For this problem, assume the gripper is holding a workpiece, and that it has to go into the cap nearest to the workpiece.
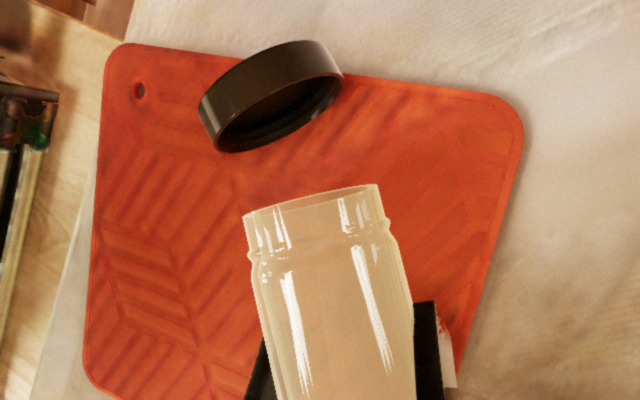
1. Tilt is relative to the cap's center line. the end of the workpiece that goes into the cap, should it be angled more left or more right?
left
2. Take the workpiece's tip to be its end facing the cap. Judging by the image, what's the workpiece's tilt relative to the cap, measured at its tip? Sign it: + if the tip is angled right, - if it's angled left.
15°
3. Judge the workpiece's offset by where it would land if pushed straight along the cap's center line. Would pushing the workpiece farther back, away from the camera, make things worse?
No
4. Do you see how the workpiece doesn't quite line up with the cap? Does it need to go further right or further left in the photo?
It needs to go further right.
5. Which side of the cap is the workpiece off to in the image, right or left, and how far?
Left, 5 mm
